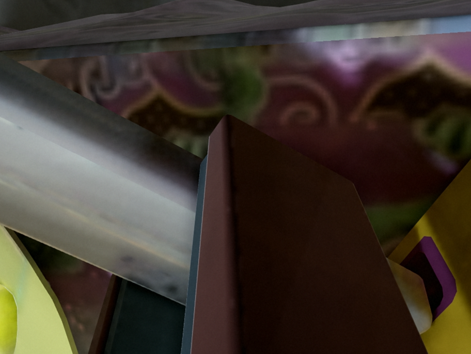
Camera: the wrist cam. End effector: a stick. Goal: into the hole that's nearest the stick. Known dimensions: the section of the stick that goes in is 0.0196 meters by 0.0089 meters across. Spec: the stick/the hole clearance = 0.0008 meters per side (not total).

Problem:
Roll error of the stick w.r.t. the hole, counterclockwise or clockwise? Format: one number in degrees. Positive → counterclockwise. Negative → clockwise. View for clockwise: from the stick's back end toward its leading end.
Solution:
-9
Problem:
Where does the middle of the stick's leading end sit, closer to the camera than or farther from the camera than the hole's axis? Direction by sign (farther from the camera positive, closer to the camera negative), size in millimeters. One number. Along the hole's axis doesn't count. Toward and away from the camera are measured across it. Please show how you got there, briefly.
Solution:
Leading end at (389, 330), hole at (392, 315)
Gap along the axis ≈ 0.8 mm
Pushed straight in, it lands at (394, 332)
Its miss has a component of 6.2 px closer to the camera
Scale that way ≈ 4.07 px/mm
Offset = 6.2 / 4.07 = 1.5 mm
=> -1.5
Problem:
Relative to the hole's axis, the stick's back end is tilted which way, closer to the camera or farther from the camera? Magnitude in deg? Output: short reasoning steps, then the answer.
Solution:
If it were straight, the stick would be seen about 54° from end-on
It's seen about 52° from end-on
Its back end leans 54 - 52 = 2° closer to the camera, so its leading end points farther from the camera
=> 2 deg closer
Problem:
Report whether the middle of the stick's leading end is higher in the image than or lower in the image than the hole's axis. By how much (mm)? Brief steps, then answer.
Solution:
Leading end at (389, 330), hole at (392, 315)
Gap along the axis ≈ 0.8 mm
Pushed straight in, it lands at (394, 332)
Its miss has a component of 15.0 px down in the image
Scale that way ≈ 6.54 px/mm
Offset = 15.0 / 6.54 = 2.3 mm
=> 2.3 mm lower
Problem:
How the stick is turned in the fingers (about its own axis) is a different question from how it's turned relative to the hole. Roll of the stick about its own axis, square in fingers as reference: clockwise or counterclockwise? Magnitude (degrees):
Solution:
5 deg clockwise
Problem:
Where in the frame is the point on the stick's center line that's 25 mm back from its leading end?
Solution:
(254, 263)
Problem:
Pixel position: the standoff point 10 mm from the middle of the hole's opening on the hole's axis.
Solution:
(339, 296)
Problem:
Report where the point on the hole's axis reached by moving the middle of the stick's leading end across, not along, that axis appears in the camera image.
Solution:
(387, 314)
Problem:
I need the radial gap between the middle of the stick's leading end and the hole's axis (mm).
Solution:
2.8
